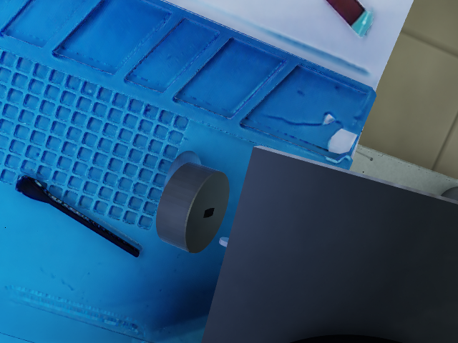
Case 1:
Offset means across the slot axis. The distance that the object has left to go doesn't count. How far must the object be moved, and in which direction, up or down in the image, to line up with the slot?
8.8 mm up
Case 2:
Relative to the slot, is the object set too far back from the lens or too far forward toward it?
Too far forward toward the lens, 2.7 mm.
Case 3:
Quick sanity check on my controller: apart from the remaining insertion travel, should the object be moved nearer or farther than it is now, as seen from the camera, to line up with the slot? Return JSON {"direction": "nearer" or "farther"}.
{"direction": "farther"}
